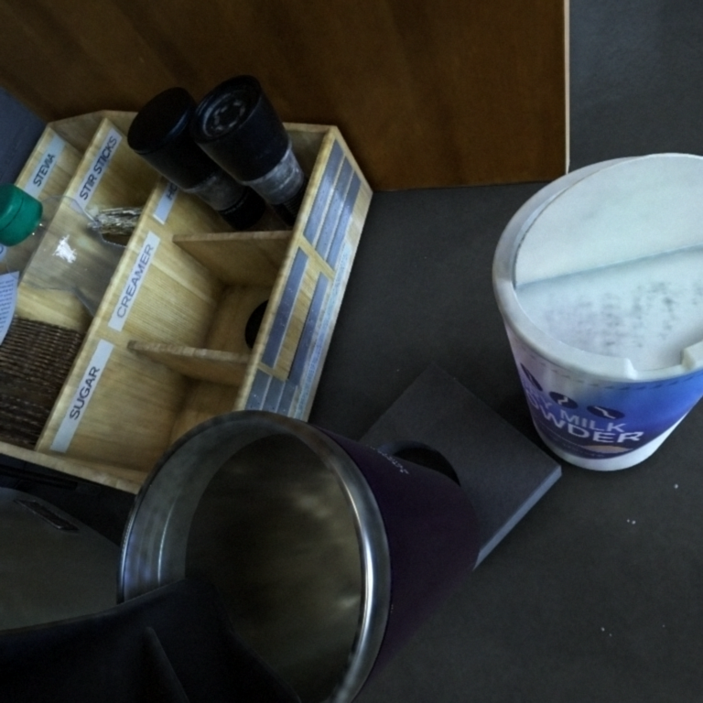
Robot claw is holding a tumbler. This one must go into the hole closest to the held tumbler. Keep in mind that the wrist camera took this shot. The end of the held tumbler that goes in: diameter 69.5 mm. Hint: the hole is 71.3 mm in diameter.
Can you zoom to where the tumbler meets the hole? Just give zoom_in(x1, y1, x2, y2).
zoom_in(210, 293, 620, 703)
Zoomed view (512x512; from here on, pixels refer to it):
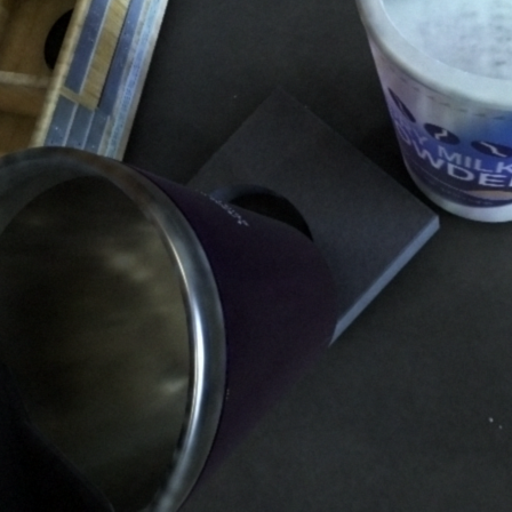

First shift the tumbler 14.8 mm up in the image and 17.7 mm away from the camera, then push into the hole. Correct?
Not yet. Swing the tumbler's rear end 6° up in the image, pivoting on its leading end. Then make that move, and push it straight in.
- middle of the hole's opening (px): (241, 257)
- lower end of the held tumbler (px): (261, 296)
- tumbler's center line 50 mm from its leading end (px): (218, 305)
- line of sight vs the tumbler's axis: 19°
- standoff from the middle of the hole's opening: 15.7 mm
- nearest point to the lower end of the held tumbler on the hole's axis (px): (231, 253)
